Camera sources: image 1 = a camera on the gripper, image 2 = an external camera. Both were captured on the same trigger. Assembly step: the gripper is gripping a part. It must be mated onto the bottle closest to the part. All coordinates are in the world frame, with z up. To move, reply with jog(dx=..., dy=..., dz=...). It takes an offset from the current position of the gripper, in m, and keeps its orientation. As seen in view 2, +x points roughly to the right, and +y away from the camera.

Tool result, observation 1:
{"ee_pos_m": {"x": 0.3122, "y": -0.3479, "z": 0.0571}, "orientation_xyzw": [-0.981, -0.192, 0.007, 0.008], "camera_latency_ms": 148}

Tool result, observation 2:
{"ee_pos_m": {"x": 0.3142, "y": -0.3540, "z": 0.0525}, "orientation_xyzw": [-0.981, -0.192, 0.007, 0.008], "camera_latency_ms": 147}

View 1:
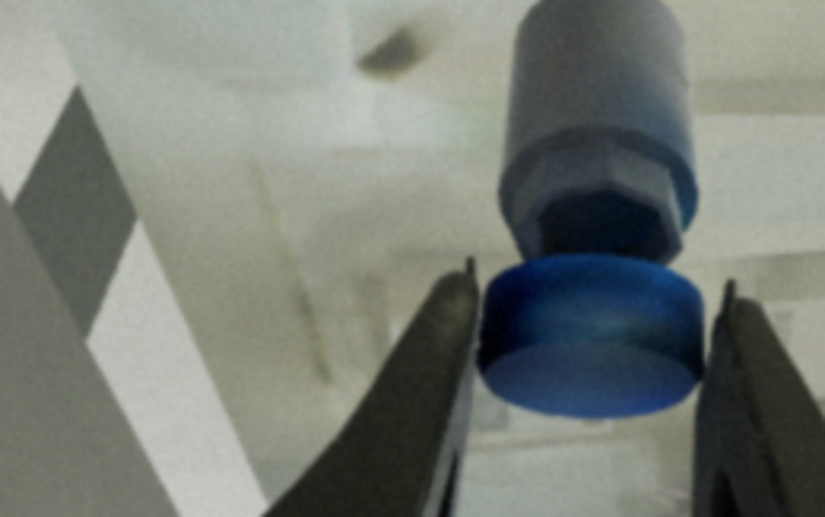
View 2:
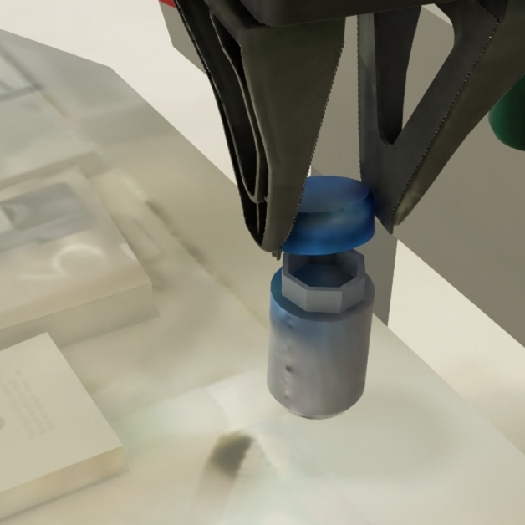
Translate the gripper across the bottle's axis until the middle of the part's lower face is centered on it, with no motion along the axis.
jog(dx=0.0012, dy=-0.0030, dz=0.0000)

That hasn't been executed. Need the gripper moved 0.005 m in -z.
jog(dx=0.0000, dy=0.0000, dz=-0.0050)

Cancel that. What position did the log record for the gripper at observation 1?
{"x": 0.3122, "y": -0.3479, "z": 0.0571}

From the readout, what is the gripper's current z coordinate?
0.0525

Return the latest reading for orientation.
[-0.981, -0.192, 0.007, 0.008]
